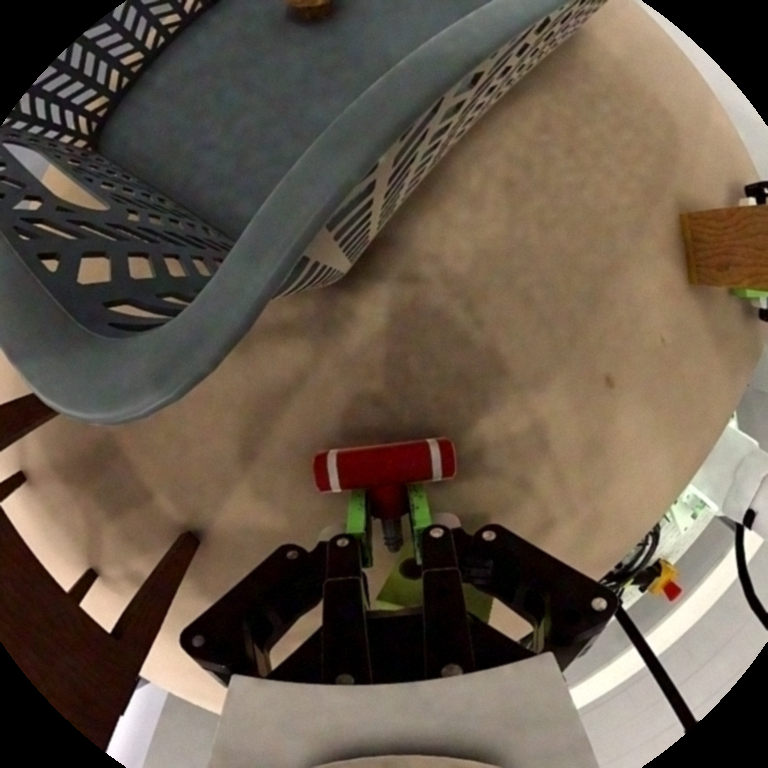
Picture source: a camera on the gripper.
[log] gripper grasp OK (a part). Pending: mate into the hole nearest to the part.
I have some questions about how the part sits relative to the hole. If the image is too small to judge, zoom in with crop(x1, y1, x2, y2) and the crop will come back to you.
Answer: crop(320, 470, 450, 600)
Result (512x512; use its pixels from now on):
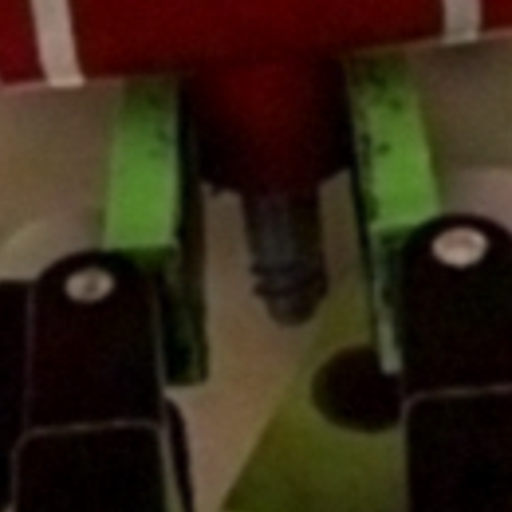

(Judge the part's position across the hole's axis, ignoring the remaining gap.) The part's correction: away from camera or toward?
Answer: Toward the camera.

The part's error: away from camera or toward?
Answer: Away from the camera.

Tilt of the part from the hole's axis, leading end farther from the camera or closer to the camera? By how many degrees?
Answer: 14 degrees closer

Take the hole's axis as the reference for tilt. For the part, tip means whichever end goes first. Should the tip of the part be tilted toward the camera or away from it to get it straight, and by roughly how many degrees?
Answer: Away from the camera, 14°
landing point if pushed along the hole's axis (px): [302, 378]
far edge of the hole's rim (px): [368, 351]
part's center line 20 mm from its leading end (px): [278, 185]
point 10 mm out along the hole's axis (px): [369, 338]
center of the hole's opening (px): [373, 386]

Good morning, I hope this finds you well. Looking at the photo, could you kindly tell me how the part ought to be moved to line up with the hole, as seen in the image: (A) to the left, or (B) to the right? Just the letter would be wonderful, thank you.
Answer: B

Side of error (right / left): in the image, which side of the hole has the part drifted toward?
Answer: Left

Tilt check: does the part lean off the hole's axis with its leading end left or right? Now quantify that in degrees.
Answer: 0 degrees
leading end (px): [294, 317]
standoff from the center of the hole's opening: 12.5 mm
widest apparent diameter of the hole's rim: 101 px
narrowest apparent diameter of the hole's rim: 72 px
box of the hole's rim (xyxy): [323, 350, 423, 424]
